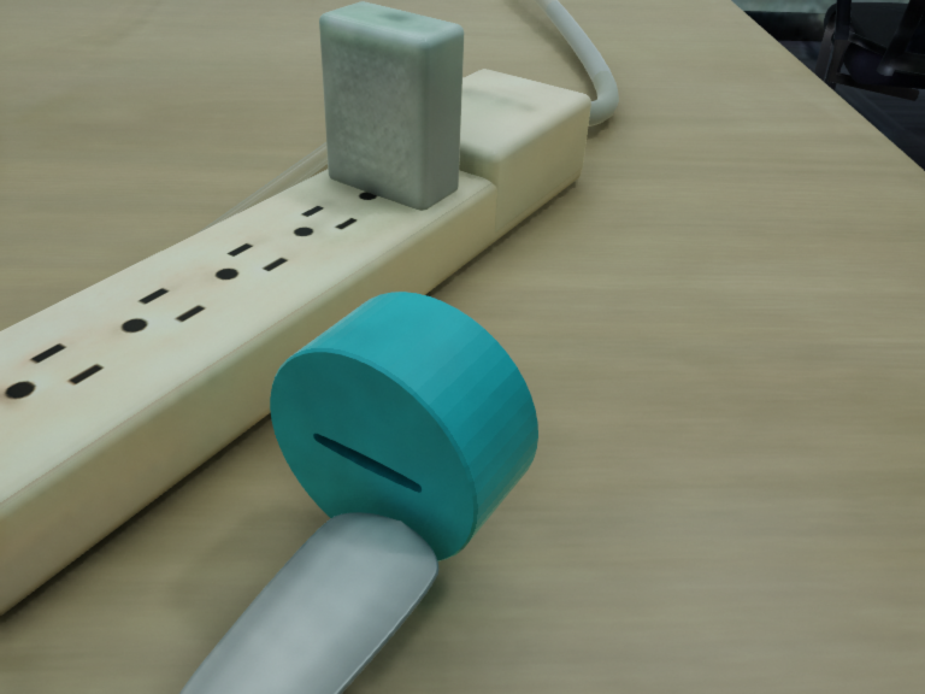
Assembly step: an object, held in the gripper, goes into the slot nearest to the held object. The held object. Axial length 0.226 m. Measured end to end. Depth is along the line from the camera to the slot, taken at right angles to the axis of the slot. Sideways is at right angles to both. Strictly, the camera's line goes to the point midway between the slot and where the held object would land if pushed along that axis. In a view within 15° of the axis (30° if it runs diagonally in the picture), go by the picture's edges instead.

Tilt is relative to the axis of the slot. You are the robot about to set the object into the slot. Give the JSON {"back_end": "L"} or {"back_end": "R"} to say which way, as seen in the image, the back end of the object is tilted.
{"back_end": "R"}
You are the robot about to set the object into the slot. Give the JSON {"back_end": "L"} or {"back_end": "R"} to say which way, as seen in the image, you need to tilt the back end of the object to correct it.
{"back_end": "L"}
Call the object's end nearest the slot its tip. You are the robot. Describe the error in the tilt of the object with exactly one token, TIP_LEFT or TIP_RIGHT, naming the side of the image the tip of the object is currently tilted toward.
TIP_LEFT
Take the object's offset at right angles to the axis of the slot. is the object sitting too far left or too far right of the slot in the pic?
too far right
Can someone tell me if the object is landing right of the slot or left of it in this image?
It's landing right of it.
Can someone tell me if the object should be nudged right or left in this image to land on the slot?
It should be nudged left.
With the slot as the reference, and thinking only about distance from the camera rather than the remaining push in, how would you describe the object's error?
Further from the camera than the target
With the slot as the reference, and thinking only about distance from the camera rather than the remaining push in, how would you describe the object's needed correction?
Closer to the camera
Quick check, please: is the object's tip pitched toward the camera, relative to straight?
Yes
